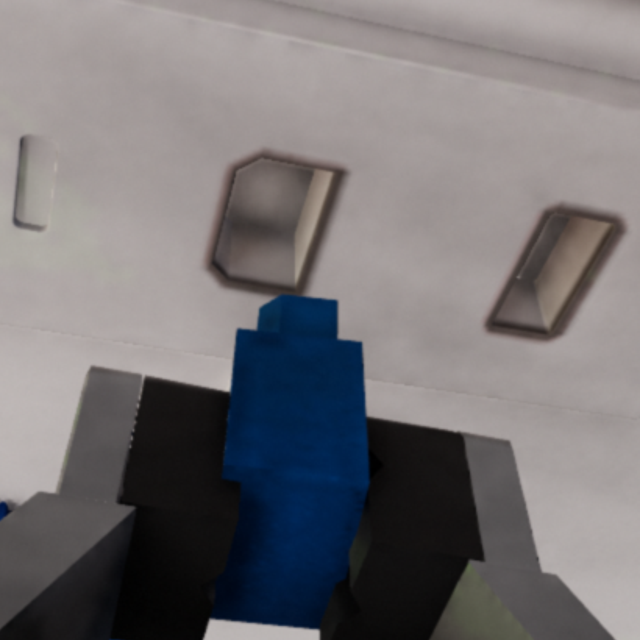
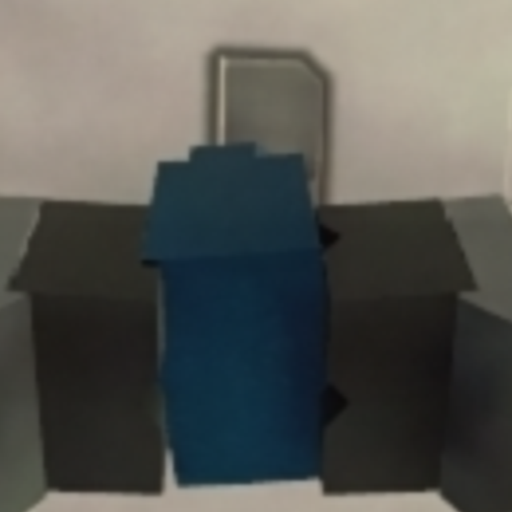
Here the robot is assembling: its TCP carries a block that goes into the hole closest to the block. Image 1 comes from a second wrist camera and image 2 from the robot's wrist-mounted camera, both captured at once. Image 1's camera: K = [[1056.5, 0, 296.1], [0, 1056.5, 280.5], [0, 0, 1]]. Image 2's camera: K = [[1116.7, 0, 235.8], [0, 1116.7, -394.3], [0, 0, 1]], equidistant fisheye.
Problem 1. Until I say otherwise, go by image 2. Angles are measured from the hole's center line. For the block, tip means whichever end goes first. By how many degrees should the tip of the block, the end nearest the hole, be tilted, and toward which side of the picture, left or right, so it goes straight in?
4° to the right
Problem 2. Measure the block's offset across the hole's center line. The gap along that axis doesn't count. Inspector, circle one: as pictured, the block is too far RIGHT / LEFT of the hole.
Left
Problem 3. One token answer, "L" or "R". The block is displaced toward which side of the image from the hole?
L
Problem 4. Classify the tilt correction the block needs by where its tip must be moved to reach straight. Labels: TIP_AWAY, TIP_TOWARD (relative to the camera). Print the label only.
TIP_AWAY
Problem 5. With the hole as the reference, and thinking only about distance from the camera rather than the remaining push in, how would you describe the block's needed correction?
Closer to the camera
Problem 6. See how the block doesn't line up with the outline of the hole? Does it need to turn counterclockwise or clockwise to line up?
clockwise
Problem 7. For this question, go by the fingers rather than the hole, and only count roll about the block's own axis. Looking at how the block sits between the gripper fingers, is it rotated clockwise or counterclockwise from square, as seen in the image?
Counterclockwise
